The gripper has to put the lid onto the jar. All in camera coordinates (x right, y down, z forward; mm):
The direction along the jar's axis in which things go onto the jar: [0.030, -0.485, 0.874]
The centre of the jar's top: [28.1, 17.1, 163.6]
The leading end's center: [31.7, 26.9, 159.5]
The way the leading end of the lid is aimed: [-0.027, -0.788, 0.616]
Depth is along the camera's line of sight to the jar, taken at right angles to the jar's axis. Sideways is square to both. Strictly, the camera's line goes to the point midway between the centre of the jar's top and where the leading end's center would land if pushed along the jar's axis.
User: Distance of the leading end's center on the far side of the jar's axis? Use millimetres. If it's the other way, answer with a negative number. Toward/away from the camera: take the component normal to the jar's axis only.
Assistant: 7.3
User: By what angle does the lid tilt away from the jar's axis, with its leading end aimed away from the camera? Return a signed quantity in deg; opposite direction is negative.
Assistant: -23
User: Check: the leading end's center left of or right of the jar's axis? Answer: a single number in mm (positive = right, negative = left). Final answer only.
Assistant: 2.1
